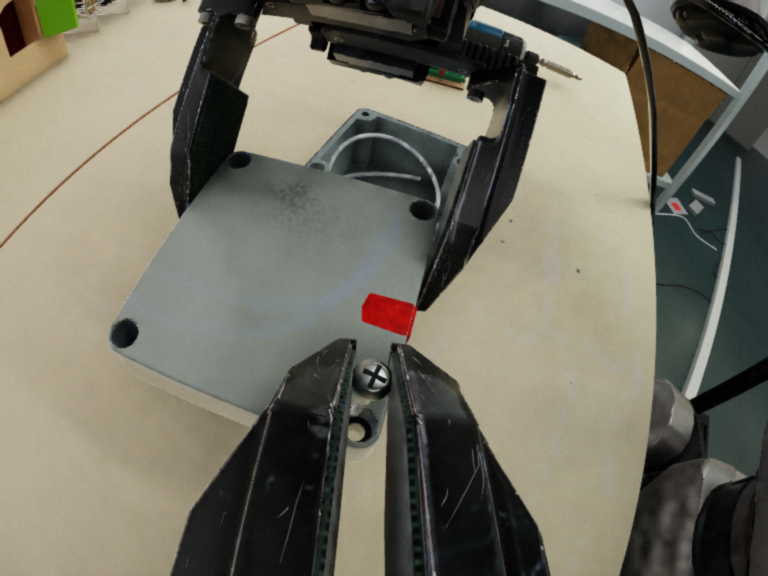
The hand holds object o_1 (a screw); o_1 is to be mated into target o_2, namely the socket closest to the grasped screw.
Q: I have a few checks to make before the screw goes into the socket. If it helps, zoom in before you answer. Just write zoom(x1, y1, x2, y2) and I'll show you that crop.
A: zoom(280, 340, 420, 480)
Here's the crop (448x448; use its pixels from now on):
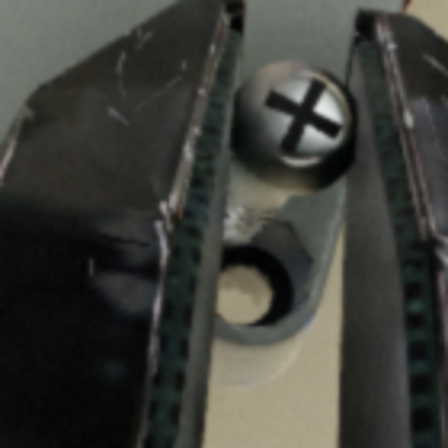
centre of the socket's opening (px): [250, 269]
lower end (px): [228, 221]
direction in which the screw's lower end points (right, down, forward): [-0.23, 0.50, 0.83]
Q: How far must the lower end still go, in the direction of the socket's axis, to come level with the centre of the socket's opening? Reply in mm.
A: Can't tell exactly from nearly end-on: probably 0 to 6 mm. A look from the side would help.
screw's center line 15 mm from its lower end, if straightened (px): [252, 156]
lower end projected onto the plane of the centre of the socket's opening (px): [226, 226]
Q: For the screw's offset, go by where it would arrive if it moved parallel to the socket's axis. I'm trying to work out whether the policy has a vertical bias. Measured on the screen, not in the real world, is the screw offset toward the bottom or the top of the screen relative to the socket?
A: Top
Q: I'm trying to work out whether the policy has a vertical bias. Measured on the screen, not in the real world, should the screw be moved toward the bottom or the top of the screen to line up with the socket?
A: Bottom
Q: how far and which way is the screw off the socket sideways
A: 1.8 mm left
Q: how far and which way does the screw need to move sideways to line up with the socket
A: 1.8 mm right
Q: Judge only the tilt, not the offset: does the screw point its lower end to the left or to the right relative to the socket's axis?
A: left
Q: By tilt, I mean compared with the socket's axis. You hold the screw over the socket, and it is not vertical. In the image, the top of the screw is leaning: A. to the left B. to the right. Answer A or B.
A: B
